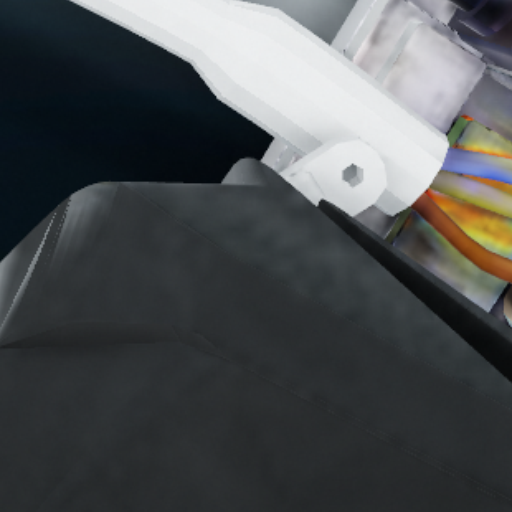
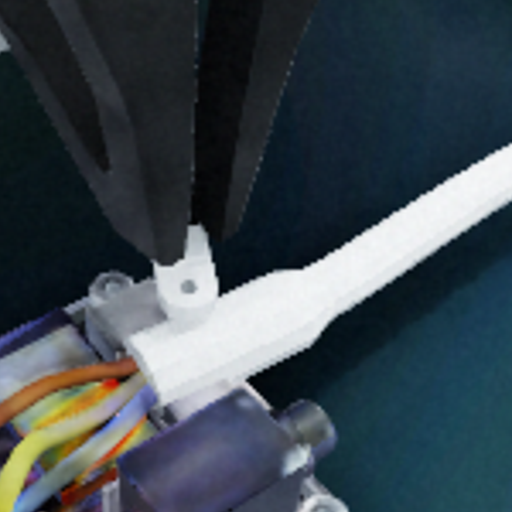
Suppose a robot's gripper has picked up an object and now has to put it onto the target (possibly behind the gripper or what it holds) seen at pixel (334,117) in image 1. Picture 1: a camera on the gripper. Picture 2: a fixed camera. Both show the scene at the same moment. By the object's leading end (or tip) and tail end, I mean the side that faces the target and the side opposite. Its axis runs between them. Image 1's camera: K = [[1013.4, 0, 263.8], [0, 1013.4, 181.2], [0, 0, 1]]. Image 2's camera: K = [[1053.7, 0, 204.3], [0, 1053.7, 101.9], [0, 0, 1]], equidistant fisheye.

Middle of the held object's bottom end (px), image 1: (293, 204)
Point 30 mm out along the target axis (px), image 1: (405, 182)
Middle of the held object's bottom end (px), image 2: (180, 261)
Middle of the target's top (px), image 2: (228, 314)
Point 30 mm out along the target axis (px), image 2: (240, 153)
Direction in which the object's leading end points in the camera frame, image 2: [-0.04, 0.75, 0.66]
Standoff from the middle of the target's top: 1.6 mm
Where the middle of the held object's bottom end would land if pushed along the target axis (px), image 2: (180, 269)
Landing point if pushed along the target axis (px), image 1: (291, 201)
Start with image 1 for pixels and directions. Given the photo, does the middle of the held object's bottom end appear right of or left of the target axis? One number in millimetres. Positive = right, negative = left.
-4.8
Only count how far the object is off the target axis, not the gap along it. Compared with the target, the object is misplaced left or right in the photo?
Left
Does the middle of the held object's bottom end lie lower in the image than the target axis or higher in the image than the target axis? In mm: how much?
9.3 mm lower
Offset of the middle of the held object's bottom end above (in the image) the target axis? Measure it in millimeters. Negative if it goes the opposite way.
-9.3
